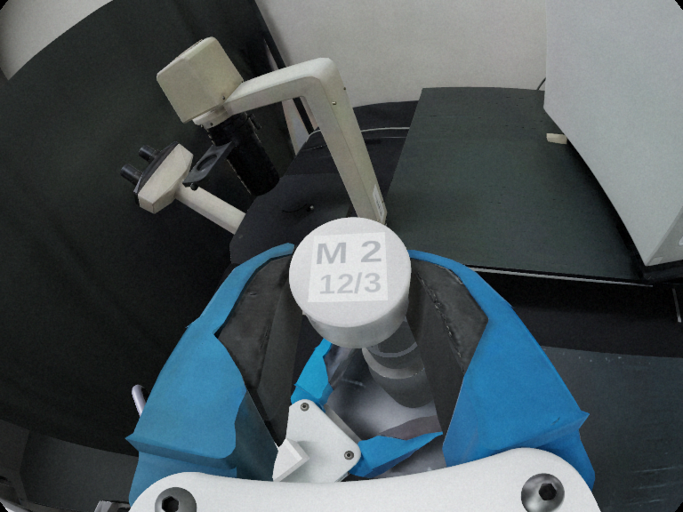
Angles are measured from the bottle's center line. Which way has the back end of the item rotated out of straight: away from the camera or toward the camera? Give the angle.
Toward the camera, 9.5°
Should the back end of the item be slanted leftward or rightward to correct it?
It should be slanted leftward.
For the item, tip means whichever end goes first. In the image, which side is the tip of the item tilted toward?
Left
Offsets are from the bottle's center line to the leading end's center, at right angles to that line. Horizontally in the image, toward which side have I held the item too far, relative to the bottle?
The left.
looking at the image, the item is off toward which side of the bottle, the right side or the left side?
the left side
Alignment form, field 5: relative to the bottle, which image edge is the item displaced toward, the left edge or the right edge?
Left edge
